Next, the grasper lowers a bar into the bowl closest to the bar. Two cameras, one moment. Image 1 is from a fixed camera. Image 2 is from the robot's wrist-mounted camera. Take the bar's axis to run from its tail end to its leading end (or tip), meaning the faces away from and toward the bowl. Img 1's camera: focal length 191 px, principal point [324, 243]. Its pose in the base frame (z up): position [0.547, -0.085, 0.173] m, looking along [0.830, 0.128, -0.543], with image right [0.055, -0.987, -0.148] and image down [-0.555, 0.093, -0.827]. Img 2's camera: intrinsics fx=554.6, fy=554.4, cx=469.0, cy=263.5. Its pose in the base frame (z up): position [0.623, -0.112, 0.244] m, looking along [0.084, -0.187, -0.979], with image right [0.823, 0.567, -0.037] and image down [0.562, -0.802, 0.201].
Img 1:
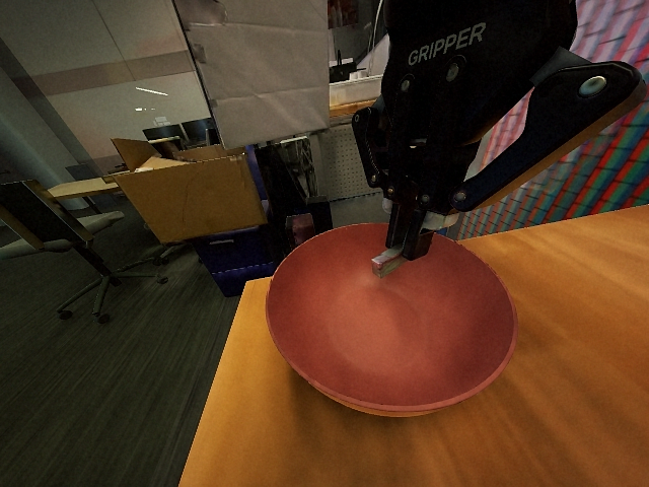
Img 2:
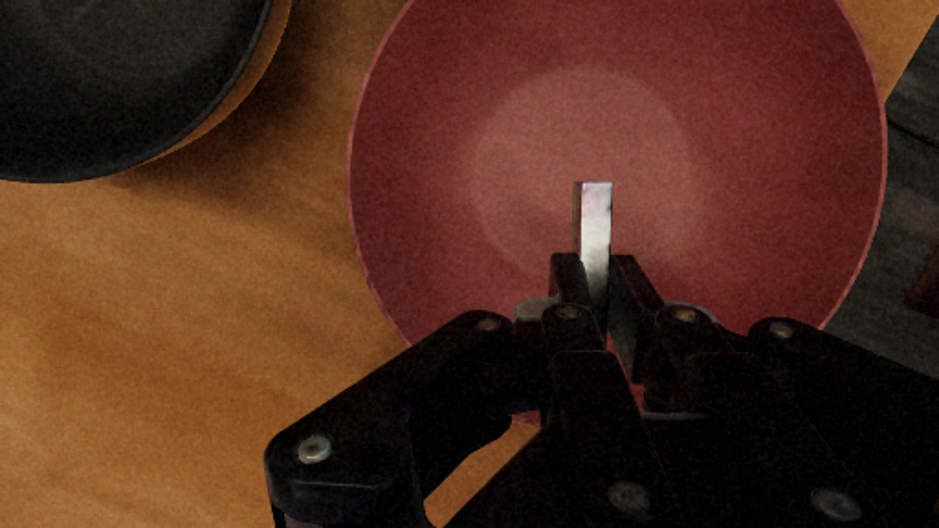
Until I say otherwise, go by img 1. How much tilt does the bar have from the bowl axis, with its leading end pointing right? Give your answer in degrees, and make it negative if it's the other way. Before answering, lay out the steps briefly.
Leading end at [403, 258]
10 mm back along its center line: [403, 247]
If it were straight, that would be at [404, 247]
The difference has a component of 1.0 px left
At about 1.42 px/mm, that's 1.0 / 1.42 = 0.7 mm
Its tail end leans asin(0.7 / 10) = 4° that way, so its leading end points right
Answer: +4
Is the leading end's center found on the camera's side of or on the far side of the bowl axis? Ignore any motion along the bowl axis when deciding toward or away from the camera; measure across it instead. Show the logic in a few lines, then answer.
Img 1: leading end at [403, 258], bowl at [371, 273]
Img 2: leading end at [584, 273], bowl at [610, 189]
Let g be the gap along the axis, d the offset away from img 1's camera, and s the offset to the right in img 1
s ≈ 23.2 mm
In img 1 it looks 12.7 mm out along the axis: 0.73 g + 0.68 d - 0.07 s = 12.7
In img 2 it looks 1.7 mm out along the axis: 0.22 g + 0.84 d - 0.49 s = 1.7
Solving: g = 6.8 mm, d = 13.8 mm
Answer: far side
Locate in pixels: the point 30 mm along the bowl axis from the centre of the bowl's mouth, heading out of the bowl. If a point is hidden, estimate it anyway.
[371, 242]
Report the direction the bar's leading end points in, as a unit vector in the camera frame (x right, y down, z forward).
[0.22, 0.82, 0.53]
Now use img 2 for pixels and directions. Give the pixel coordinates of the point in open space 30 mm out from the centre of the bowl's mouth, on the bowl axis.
[634, 197]
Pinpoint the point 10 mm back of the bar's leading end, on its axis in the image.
[591, 278]
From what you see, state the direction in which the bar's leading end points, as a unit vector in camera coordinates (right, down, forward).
[0.00, -0.14, 0.99]
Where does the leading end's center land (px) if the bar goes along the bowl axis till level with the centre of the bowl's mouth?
[581, 268]
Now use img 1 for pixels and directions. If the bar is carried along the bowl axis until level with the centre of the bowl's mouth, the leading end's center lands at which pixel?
[402, 264]
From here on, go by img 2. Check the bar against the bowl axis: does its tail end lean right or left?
right
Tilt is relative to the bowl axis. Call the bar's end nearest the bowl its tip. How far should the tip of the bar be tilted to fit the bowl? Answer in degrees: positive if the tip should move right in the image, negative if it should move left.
+2°
